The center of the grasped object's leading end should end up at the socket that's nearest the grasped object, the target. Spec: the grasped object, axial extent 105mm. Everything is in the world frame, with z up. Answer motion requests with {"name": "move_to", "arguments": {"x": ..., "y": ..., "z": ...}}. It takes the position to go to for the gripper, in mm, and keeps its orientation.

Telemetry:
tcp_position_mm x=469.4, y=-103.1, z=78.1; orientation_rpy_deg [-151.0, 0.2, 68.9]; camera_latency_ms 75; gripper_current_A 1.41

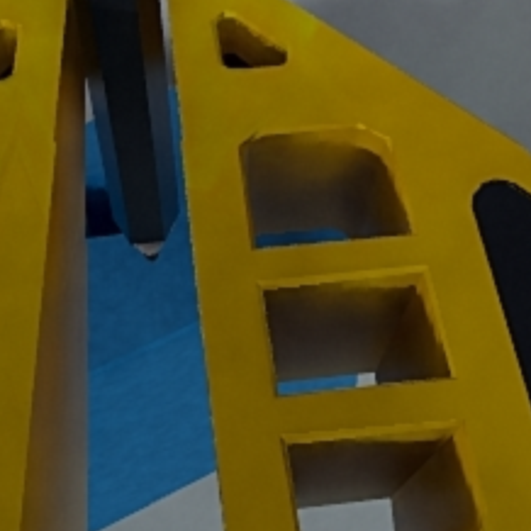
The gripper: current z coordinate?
78.1 mm
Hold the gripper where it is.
{"name": "move_to", "arguments": {"x": 469.4, "y": -103.1, "z": 78.1}}
